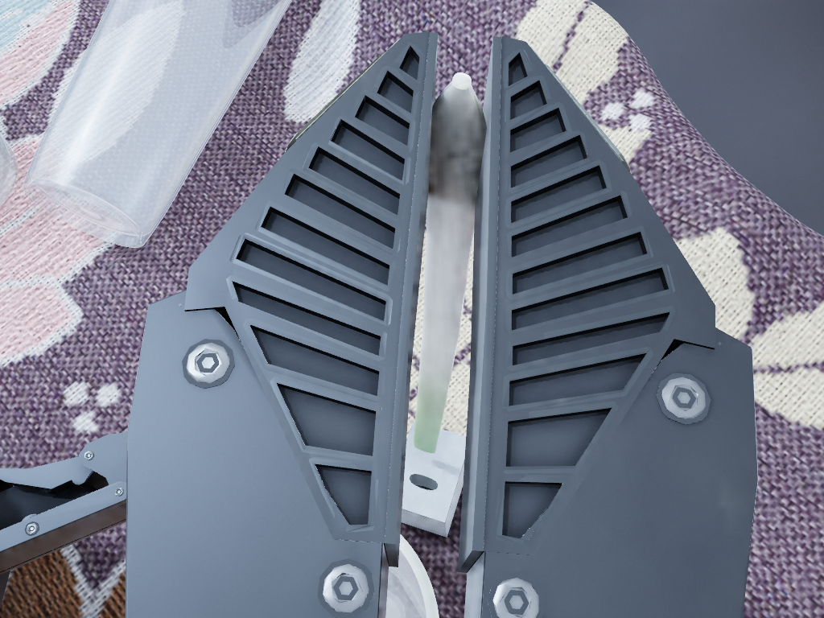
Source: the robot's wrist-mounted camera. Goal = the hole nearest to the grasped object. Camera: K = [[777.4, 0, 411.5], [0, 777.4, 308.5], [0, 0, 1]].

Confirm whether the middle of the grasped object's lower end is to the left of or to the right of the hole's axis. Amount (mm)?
0.8 mm right
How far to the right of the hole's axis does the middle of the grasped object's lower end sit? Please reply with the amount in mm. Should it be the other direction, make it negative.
0.8
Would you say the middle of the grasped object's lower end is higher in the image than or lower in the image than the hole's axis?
Higher
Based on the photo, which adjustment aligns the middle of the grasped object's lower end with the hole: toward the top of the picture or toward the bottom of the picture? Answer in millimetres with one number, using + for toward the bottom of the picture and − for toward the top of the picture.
9.4
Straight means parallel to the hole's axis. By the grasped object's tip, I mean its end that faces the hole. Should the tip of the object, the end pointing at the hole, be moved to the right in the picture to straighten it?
Yes
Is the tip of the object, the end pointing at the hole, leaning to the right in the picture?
No
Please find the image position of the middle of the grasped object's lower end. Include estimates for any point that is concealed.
(424, 448)
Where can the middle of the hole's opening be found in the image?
(423, 482)
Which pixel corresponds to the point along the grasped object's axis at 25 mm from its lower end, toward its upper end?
(425, 431)
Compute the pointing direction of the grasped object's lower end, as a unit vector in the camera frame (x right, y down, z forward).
[-0.01, 0.40, 0.92]
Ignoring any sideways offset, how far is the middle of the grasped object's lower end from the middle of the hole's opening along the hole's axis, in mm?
Hard to tell when looking along the axis: roughly 0 to 18 mm. A look from the side would settle it.
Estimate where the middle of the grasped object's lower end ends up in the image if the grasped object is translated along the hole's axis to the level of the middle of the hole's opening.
(425, 456)
